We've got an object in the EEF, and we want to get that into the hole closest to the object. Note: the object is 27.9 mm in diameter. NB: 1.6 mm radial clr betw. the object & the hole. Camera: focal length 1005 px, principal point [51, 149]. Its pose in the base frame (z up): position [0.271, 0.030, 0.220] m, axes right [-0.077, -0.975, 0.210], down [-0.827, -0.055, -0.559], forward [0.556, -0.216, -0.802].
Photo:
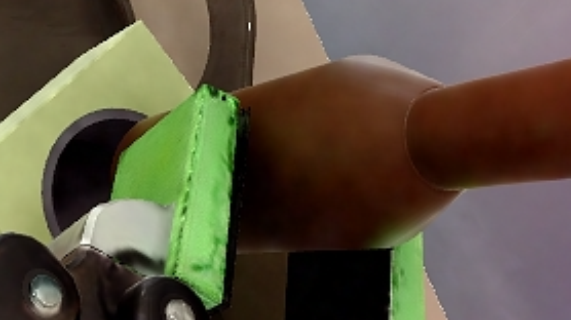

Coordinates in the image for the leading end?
[173, 183]
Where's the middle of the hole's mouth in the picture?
[125, 197]
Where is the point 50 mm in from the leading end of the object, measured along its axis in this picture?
[338, 156]
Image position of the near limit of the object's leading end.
[112, 202]
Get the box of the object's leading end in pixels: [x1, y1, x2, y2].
[109, 113, 234, 255]
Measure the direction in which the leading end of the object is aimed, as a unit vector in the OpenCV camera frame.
[-0.38, 0.11, 0.92]
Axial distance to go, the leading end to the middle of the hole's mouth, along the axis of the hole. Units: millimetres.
1.6 mm
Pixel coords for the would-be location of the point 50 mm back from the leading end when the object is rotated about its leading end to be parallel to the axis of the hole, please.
[350, 130]
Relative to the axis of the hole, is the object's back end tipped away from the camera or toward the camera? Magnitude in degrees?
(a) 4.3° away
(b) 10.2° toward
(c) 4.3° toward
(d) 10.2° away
c
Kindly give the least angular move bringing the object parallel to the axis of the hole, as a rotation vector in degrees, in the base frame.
[2, 5, 2]
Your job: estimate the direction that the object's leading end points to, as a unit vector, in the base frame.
[0.45, 0.17, -0.88]
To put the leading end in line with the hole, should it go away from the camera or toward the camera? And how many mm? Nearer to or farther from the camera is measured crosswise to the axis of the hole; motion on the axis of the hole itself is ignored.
toward, 10.6 mm
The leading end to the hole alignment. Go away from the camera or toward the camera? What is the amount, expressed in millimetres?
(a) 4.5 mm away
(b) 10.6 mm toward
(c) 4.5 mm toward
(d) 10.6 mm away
b
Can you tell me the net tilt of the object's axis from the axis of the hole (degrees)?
5.7°
